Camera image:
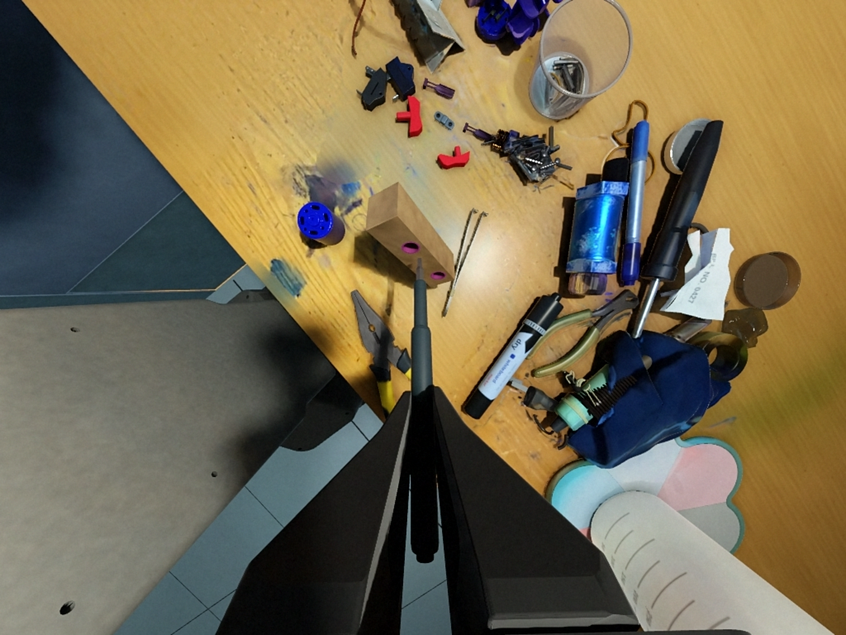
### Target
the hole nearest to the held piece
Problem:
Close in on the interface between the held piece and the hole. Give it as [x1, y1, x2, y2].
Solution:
[360, 230, 460, 330]
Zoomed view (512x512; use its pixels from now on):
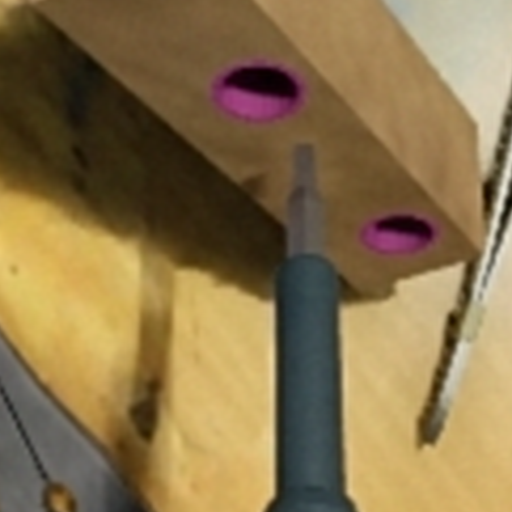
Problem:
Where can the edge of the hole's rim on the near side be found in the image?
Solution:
(258, 66)
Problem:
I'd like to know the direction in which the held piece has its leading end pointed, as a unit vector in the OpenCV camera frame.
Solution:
[-0.02, -0.90, 0.44]
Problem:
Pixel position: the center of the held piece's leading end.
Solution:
(304, 144)
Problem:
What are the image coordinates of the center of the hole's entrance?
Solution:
(258, 92)
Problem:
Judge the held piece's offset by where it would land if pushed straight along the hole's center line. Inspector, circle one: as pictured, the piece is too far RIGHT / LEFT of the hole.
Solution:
Right
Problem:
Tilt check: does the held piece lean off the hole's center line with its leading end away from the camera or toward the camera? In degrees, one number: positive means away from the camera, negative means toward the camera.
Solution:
4
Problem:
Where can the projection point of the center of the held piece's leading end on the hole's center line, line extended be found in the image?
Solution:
(258, 144)
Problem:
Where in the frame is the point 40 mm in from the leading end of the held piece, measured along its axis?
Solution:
(309, 453)
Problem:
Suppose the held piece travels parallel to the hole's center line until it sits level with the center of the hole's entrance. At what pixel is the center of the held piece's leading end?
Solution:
(303, 93)
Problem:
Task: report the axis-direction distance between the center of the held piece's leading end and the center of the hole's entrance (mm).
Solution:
7.3 mm
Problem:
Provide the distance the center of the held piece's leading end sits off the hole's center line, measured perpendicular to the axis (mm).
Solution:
5.3 mm
